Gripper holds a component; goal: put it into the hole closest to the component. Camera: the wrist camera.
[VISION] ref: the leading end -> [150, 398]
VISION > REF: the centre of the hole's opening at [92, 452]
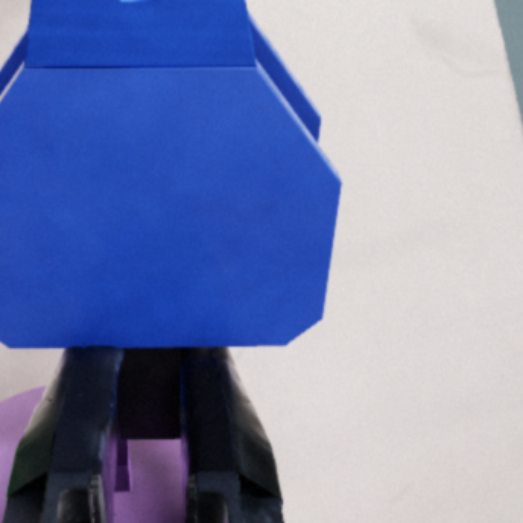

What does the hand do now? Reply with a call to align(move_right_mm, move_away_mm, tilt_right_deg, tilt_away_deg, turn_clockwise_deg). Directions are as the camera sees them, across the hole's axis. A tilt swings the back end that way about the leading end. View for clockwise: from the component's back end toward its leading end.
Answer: align(-12.5, -0.2, 1, 11, -5)

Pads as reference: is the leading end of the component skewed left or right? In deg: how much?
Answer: 0°
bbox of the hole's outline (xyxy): [53, 414, 132, 496]
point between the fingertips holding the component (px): [149, 318]
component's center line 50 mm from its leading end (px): [145, 178]
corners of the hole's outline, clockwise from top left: [56, 418], [126, 414], [132, 491], [53, 496]
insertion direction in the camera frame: [0.00, 0.87, 0.50]
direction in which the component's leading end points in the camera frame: [-0.01, 0.75, 0.66]
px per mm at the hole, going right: 4.8
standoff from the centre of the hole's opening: 12.8 mm
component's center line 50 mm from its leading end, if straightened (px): [145, 155]
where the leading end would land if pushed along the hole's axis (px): [151, 449]
